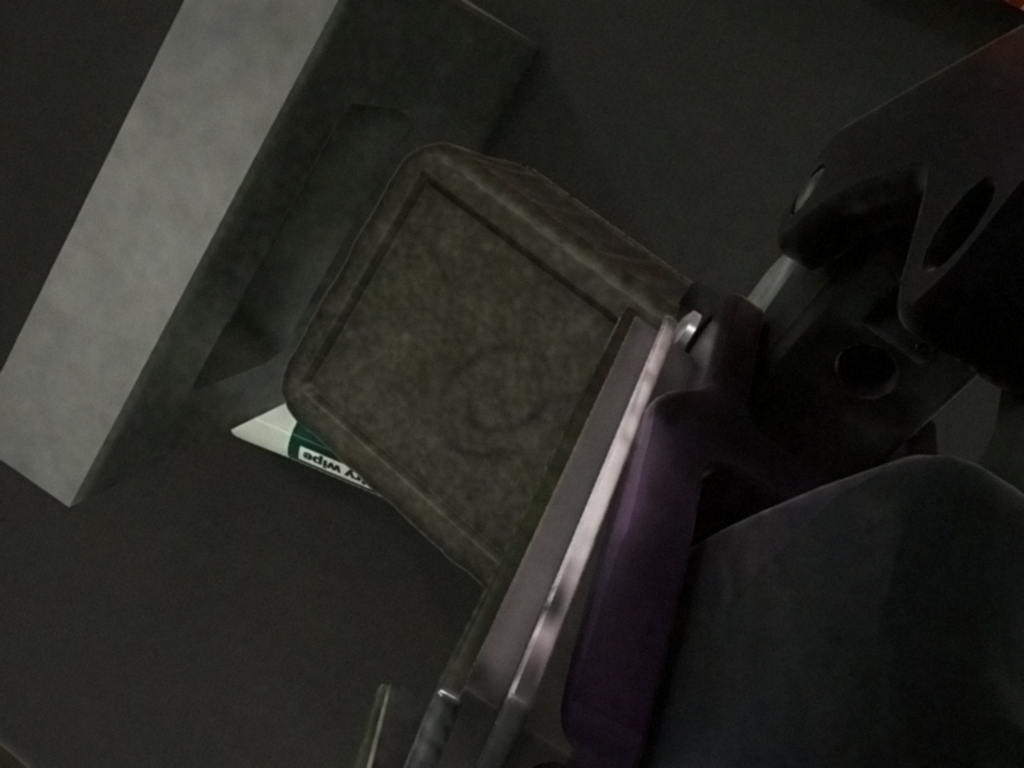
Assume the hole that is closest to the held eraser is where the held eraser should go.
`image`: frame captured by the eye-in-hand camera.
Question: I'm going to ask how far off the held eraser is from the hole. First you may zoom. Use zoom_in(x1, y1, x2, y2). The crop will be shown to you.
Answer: zoom_in(130, 0, 720, 590)
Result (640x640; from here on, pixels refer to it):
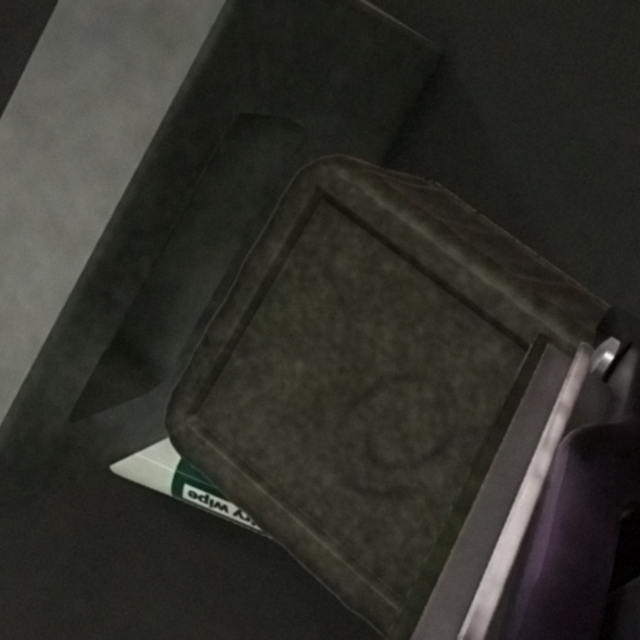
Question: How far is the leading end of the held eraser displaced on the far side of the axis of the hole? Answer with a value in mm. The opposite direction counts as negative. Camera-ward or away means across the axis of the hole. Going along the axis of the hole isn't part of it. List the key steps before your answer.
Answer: Leading end at (282, 292), hole at (193, 266)
Gap along the axis ≈ 16.8 mm
Pushed straight in, it lands at (192, 232)
Its miss has a component of 19.2 px toward the camera
Scale that way ≈ 1.89 px/mm
Offset = 19.2 / 1.89 = 10.2 mm
=> -10.2
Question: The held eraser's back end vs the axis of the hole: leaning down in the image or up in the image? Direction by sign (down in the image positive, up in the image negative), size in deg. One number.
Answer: 5
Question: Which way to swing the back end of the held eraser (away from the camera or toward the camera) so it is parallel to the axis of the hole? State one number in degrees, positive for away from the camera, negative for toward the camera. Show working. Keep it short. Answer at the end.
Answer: If it were straight, the held eraser would be seen about 78° from end-on
It's seen about 61° from end-on
Its back end leans 78 - 61 = 17° toward the camera, so its leading end points away from the camera
=> 17
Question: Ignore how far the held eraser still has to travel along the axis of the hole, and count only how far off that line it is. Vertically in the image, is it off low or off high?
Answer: High
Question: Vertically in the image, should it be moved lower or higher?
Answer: Lower
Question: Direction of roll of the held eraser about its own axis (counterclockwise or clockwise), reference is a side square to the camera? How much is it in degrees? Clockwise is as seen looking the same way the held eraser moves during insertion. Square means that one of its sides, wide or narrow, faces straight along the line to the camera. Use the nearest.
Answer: 16° counterclockwise
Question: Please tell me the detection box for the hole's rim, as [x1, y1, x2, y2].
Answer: [62, 107, 310, 427]
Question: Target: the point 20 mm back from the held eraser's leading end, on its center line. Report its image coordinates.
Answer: (377, 367)
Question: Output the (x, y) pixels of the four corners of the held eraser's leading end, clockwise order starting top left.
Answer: (299, 148), (404, 182), (268, 409), (150, 413)
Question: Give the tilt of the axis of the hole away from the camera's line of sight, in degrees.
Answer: 74
